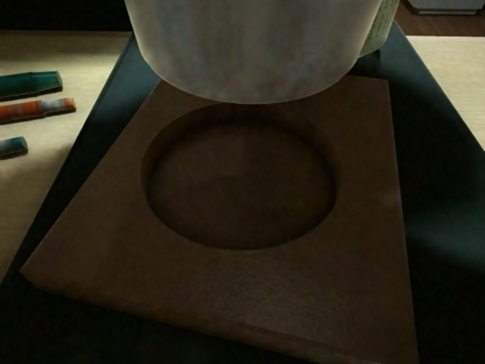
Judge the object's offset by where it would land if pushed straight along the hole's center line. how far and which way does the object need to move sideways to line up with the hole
1.7 mm left
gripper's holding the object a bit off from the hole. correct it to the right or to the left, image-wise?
to the left
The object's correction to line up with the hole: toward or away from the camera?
Toward
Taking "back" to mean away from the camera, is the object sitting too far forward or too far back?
too far back
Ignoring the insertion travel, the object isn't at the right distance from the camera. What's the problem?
It's too far from the camera.
